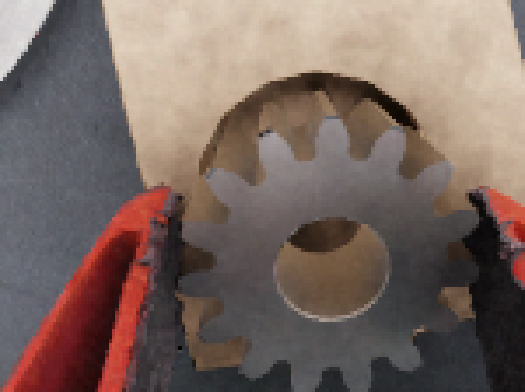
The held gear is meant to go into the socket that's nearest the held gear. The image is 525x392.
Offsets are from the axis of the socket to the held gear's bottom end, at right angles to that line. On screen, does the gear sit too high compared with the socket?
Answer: No

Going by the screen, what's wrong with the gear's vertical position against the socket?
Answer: It's low

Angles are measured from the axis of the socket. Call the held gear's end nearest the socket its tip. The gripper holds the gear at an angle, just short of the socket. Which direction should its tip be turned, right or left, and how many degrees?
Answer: Right, 6 degrees

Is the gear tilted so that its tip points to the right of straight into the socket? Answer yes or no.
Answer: no

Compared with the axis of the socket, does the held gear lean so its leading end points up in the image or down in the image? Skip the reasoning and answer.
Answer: Up

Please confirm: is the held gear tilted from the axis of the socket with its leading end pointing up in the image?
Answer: Yes
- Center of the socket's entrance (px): [317, 195]
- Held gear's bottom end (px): [319, 212]
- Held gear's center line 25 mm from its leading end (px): [332, 269]
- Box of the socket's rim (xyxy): [197, 71, 439, 307]
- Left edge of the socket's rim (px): [196, 191]
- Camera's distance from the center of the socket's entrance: 11.3 cm
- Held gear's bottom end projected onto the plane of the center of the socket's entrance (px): [320, 207]
